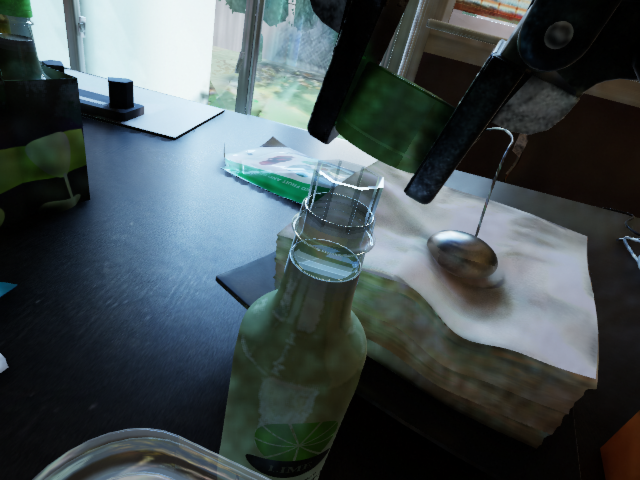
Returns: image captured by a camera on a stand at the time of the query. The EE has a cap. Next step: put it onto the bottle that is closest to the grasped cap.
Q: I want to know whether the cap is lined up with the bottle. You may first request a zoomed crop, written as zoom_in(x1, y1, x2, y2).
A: zoom_in(280, 0, 490, 210)
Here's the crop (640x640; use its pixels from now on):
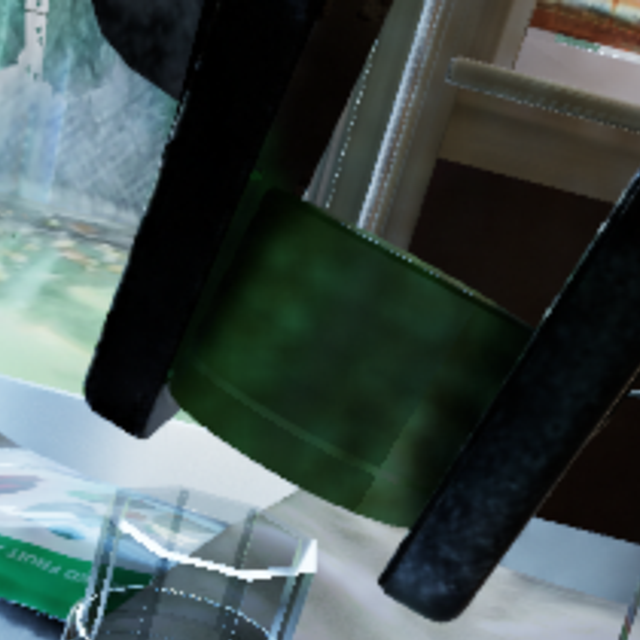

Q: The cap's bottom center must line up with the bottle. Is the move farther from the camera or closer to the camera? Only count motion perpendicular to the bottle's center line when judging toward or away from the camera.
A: Closer

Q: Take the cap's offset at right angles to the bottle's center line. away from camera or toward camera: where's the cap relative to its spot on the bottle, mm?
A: away from camera, 1.8 mm

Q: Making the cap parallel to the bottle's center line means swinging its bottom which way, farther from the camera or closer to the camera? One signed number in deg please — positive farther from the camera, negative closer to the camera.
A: 5

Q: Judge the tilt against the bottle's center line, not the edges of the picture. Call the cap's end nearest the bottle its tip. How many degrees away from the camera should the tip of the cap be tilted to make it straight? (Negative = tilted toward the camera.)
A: 5°

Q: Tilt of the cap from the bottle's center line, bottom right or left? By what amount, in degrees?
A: Left, 12°

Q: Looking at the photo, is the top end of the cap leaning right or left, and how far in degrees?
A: Right, 12°

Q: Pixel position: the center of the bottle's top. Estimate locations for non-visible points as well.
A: [213, 528]

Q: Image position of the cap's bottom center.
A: [296, 453]

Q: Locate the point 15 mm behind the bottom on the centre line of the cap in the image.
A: [387, 290]

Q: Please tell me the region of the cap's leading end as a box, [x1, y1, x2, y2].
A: [167, 381, 424, 531]

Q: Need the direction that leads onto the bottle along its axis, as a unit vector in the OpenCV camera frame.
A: [-0.22, 0.83, 0.51]

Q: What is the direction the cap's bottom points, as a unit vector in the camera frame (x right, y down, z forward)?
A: [-0.43, 0.79, 0.44]

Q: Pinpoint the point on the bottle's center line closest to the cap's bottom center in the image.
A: [237, 442]

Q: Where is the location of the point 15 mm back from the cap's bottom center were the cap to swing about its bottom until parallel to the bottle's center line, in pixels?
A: [351, 277]

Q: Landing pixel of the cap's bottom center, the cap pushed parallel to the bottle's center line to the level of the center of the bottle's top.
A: [270, 538]
